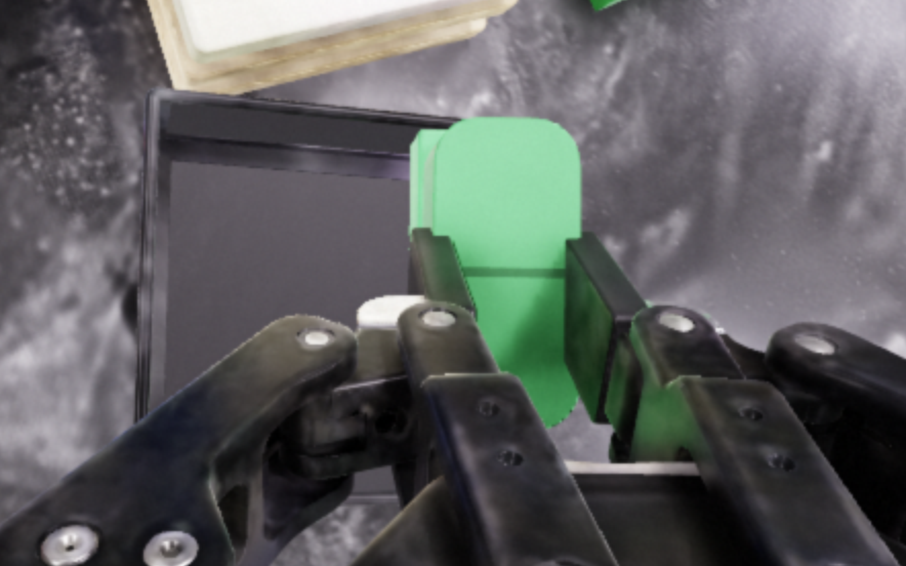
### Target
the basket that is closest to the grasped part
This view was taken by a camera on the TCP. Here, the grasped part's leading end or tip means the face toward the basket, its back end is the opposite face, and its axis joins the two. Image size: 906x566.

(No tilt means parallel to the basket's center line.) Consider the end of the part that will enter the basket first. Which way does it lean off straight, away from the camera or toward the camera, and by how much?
Away from the camera, 14°
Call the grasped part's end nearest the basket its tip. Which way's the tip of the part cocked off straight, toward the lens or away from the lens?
Away
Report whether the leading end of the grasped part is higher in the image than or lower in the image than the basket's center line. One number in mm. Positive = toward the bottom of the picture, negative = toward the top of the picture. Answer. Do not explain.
-5.8
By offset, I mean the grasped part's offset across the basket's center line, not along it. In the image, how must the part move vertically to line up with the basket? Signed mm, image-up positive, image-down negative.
-5.8 mm
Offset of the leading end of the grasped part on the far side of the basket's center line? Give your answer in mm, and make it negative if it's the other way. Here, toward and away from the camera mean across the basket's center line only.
20.7
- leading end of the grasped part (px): (474, 276)
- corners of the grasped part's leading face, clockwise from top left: (410, 144), (539, 146), (538, 410), (407, 409)
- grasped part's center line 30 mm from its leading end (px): (500, 273)
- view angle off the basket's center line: 15°
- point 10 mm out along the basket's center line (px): (359, 304)
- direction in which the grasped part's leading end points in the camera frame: [-0.02, 0.05, 1.00]
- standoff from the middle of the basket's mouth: 36.9 mm
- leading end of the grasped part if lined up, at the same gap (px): (391, 304)
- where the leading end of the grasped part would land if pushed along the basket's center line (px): (420, 280)
